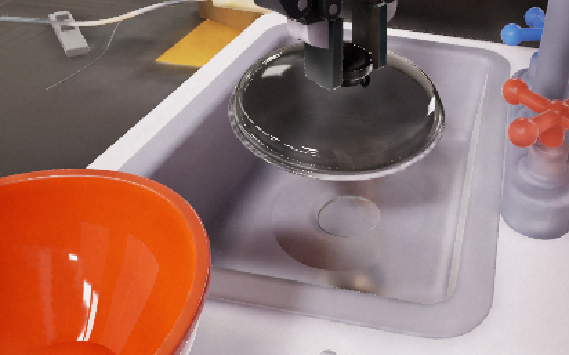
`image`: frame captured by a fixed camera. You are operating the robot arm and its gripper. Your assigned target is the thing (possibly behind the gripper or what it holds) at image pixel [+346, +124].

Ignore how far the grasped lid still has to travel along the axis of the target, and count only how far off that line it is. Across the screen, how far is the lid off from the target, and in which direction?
3 mm to the left
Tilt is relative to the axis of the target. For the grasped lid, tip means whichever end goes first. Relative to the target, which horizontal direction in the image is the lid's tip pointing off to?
Left
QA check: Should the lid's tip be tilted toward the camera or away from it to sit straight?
The tip should be tilted 5° toward the camera.
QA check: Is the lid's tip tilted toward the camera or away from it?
The tip is tilted 5° away from the camera.
